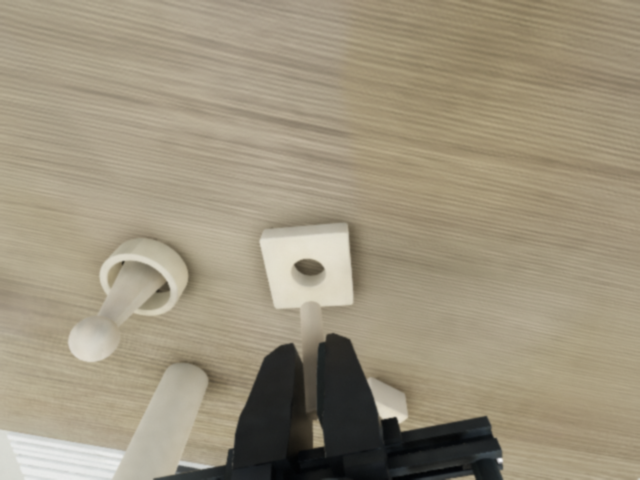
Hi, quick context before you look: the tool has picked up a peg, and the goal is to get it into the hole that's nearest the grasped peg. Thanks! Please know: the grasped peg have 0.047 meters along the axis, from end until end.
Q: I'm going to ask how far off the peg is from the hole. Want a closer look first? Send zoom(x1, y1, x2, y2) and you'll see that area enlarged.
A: zoom(260, 210, 450, 400)
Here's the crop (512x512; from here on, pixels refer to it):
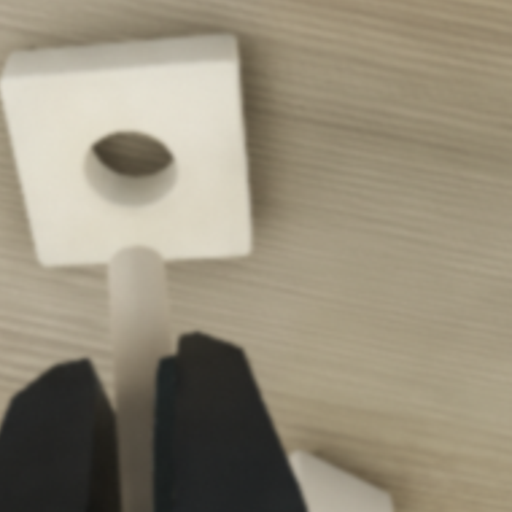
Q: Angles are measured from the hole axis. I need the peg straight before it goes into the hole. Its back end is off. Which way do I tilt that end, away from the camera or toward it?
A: Toward the camera.
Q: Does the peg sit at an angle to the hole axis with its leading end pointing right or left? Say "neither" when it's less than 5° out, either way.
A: Left
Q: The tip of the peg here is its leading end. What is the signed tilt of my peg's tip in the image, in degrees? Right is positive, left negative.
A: -9°
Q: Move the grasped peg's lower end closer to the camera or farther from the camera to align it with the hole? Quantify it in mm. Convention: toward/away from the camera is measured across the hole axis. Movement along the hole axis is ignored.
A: 6.6 mm farther
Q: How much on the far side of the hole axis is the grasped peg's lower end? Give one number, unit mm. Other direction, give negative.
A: -6.6
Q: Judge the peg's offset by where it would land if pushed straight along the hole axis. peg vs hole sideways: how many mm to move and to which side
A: 3.1 mm, left
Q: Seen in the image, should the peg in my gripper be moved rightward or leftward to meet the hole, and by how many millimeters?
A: Leftward, 3.1 mm
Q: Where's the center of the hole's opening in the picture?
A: (130, 171)
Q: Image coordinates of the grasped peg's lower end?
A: (136, 261)
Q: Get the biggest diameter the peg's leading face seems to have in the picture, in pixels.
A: 56
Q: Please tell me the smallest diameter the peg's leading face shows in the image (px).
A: 35
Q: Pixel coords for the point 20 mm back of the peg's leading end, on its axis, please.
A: (144, 370)
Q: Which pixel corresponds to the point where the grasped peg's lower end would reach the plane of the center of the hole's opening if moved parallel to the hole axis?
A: (150, 145)
